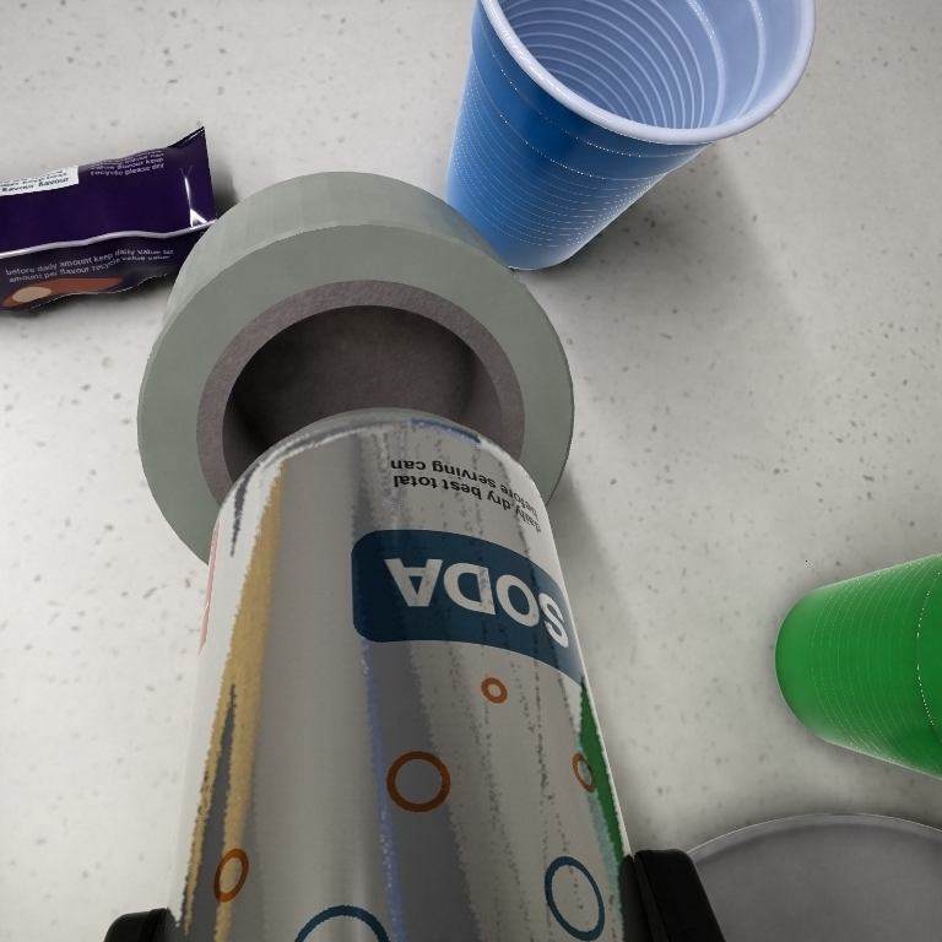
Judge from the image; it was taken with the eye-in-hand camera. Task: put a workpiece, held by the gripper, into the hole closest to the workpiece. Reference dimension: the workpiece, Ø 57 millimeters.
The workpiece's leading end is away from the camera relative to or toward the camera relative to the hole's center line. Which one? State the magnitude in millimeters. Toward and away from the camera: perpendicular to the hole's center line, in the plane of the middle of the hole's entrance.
3.6 mm toward
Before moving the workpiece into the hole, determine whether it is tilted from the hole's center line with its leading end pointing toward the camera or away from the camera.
toward
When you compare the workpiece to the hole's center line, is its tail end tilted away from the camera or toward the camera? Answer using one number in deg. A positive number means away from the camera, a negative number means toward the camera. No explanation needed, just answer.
15
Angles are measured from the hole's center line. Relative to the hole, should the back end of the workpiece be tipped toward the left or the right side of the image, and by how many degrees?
Toward the right side, 6 degrees
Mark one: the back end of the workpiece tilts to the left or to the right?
left
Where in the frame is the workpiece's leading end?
(381, 502)
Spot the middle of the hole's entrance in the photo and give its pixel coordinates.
(366, 440)
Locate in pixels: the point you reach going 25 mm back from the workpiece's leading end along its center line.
(388, 615)
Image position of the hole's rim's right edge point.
(501, 413)
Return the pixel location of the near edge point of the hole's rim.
(339, 307)
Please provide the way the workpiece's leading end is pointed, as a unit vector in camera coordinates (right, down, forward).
[-0.12, -0.69, 0.71]
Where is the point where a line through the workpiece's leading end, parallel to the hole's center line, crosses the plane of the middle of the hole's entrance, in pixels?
(365, 424)
